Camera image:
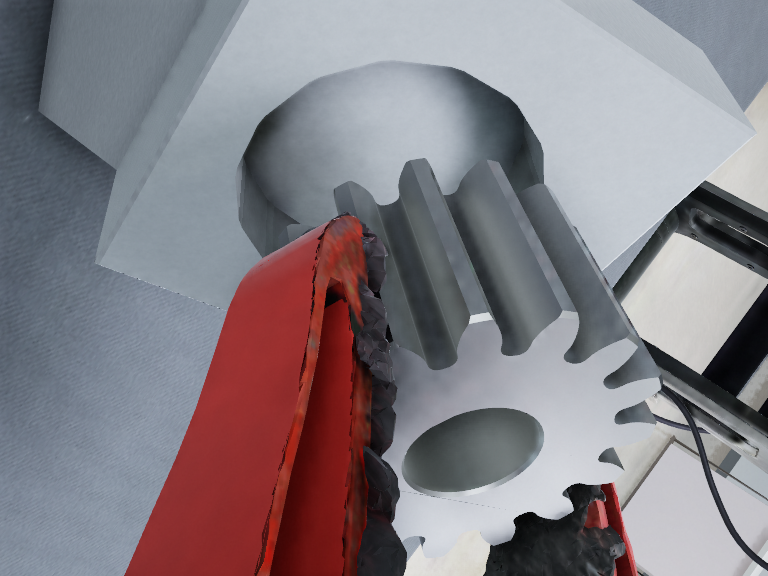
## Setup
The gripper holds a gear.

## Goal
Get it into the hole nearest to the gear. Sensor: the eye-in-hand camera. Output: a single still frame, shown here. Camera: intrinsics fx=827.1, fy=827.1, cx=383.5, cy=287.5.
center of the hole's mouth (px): [391, 198]
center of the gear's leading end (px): [419, 293]
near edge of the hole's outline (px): [372, 62]
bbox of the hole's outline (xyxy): [236, 62, 543, 305]
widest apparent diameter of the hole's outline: 311 px
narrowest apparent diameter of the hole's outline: 241 px
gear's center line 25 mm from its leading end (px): [473, 454]
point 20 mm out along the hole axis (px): [404, 298]
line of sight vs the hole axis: 40°
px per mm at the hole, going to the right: 6.9
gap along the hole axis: 20 mm
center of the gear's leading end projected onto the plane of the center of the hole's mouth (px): [404, 192]
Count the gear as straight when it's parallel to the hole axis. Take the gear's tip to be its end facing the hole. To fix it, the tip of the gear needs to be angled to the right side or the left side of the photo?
It needs to be angled to the right side.
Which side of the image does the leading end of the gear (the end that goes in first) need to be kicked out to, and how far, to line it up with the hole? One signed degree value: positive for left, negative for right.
-7°
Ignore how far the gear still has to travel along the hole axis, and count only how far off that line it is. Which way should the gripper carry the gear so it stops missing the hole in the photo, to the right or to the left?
It should carry it to the left.
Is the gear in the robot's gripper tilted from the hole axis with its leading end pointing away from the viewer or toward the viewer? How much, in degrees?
away, 1°
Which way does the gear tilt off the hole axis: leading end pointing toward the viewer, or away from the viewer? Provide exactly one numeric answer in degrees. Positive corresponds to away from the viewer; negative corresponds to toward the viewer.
+1
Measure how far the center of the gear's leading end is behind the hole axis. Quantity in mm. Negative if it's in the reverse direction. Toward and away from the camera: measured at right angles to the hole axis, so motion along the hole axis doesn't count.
-1
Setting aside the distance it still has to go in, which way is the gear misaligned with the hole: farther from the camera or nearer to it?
Nearer
